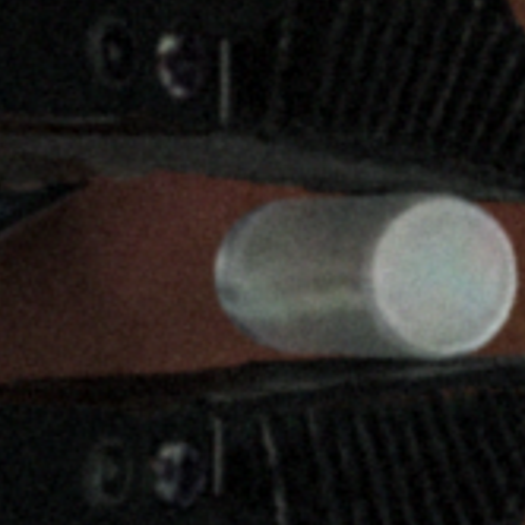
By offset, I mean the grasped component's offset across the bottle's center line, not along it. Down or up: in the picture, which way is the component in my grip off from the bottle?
down
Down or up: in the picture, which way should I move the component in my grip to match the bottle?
up
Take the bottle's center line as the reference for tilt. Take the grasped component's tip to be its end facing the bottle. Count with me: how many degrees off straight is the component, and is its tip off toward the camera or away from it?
3 degrees, away from the camera.
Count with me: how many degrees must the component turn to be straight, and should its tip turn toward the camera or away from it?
3 degrees, toward the camera.
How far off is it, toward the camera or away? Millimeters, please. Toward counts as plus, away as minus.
-4.9 mm
